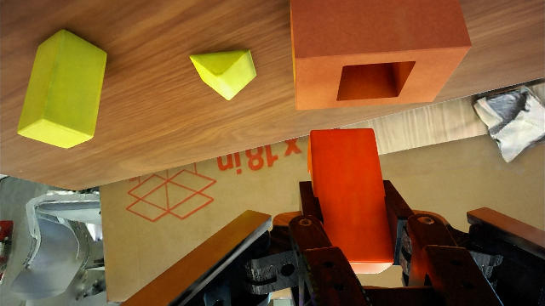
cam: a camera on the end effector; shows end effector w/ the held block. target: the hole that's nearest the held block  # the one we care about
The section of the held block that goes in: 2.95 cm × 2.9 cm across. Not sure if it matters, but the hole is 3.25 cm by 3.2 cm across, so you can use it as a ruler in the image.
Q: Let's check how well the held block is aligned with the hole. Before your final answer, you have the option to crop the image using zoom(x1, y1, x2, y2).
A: zoom(230, 6, 530, 306)
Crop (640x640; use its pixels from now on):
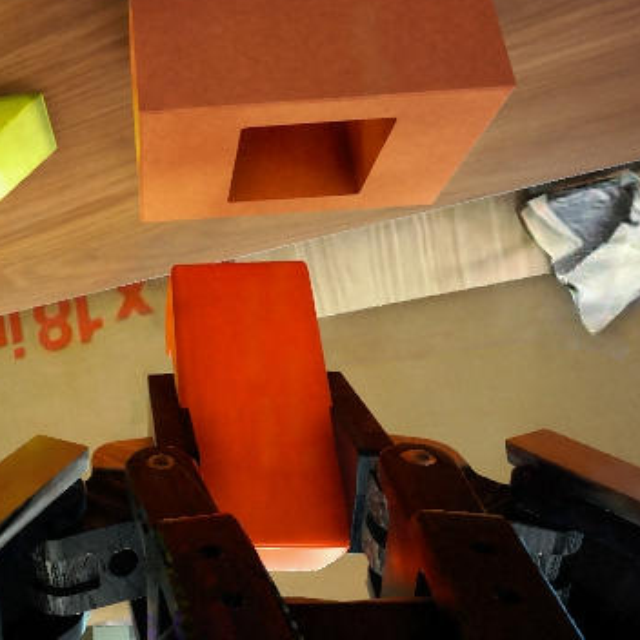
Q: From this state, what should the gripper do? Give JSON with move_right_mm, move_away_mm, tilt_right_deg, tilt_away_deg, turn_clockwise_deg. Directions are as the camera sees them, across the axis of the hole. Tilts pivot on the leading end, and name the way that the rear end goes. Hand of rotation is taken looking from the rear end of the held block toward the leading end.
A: {"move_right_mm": 20.2, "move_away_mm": -6.8, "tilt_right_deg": -1, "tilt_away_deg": 6, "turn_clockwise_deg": -2}
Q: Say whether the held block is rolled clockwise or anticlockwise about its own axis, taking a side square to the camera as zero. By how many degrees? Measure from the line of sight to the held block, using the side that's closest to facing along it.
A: Clockwise, 10°
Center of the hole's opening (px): (304, 163)
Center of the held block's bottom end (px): (230, 291)
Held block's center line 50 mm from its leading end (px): (254, 509)
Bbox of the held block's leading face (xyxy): [163, 257, 308, 321]
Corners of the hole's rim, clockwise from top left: (241, 127), (398, 116), (358, 194), (226, 202)
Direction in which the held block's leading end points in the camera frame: [-0.01, -0.89, 0.46]
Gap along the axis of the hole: 26.2 mm
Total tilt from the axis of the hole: 6°
